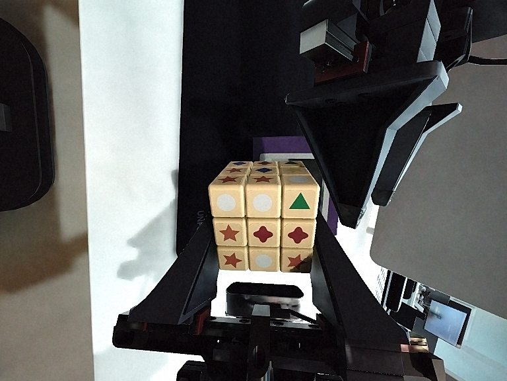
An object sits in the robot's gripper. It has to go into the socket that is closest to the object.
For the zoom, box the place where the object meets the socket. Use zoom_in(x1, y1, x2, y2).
zoom_in(160, 80, 350, 270)
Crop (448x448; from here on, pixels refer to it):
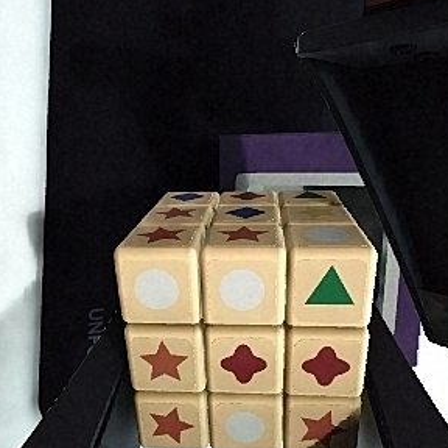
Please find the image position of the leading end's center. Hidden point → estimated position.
(249, 268)
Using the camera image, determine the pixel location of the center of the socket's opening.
(313, 255)
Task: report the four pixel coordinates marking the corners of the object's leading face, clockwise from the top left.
(165, 191), (334, 189), (324, 337), (177, 334)
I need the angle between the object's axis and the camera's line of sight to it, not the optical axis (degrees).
23.3°
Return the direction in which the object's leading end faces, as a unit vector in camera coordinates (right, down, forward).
[0.09, -0.38, 0.92]
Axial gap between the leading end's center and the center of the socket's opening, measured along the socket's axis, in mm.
Unclear when looking along the axis: roughly 33 to 52 mm. A look from the side would help.
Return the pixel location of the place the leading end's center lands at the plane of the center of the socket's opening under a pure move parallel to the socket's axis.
(269, 247)
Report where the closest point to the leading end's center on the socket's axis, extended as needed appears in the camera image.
(302, 278)
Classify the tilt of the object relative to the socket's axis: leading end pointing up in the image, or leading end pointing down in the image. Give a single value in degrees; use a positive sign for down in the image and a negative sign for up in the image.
-8.7
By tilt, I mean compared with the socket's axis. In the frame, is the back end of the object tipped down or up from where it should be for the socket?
down
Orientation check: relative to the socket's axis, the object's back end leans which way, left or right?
Right
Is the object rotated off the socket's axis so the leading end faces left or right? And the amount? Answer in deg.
Left, 12.2°
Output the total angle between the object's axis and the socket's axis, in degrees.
15.1°
